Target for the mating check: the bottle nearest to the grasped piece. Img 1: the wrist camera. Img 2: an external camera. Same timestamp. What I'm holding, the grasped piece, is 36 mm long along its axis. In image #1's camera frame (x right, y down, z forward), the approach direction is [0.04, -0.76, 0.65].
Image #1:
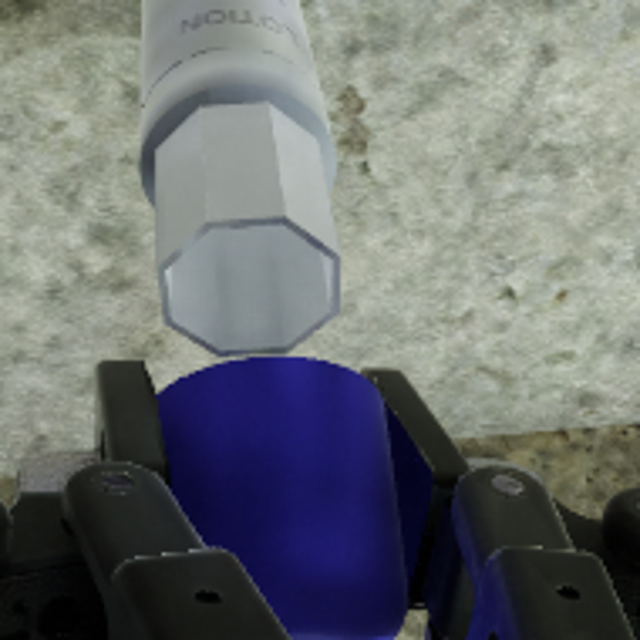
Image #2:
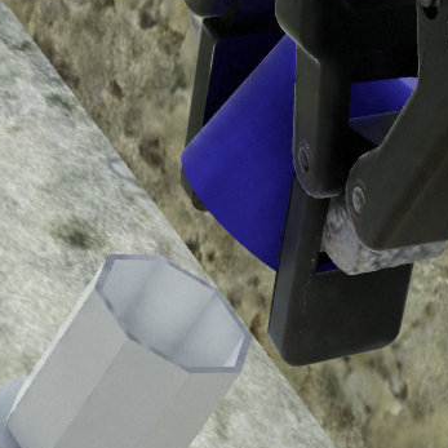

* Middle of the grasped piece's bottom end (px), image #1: [262, 422]
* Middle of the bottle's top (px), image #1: [249, 291]
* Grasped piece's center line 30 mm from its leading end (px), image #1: [278, 616]
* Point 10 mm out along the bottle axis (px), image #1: [254, 335]
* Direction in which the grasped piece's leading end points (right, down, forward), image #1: [0.00, -0.88, 0.47]
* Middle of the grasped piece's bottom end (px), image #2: [266, 220]
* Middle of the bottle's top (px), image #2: [174, 312]
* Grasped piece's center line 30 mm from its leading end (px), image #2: [381, 89]
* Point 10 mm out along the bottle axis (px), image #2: [203, 270]
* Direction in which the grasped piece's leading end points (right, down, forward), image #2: [-0.65, 0.70, 0.29]
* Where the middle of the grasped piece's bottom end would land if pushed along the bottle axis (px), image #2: [204, 311]
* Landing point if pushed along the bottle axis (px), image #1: [253, 324]
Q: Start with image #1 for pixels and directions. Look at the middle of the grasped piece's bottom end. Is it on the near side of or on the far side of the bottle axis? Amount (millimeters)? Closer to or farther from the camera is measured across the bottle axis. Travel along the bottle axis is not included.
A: Far side, 7.1 mm
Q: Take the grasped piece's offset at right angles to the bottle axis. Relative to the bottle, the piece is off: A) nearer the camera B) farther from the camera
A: B
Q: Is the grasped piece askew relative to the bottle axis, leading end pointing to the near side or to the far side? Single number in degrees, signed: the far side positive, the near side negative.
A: -13
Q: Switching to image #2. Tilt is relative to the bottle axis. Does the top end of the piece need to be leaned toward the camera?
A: Yes
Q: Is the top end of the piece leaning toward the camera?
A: No
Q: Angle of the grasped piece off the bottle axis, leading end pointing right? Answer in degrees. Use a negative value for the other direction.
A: -7
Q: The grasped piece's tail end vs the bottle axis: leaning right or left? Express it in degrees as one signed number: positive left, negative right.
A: -7
